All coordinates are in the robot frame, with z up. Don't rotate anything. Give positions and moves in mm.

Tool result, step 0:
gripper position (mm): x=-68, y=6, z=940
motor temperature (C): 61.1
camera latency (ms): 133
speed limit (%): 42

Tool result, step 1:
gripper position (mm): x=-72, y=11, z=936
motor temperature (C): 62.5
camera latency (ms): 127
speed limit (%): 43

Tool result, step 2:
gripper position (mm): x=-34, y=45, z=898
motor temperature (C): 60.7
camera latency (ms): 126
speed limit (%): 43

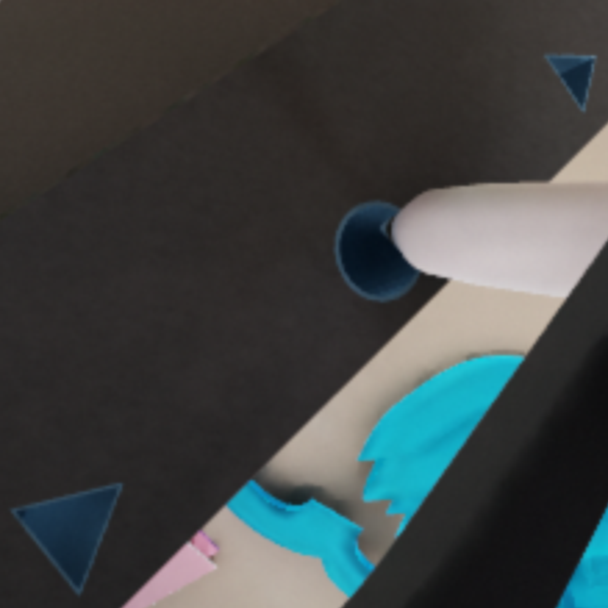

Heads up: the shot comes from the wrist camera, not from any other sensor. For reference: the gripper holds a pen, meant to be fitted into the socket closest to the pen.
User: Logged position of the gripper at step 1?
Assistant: x=-72, y=11, z=936
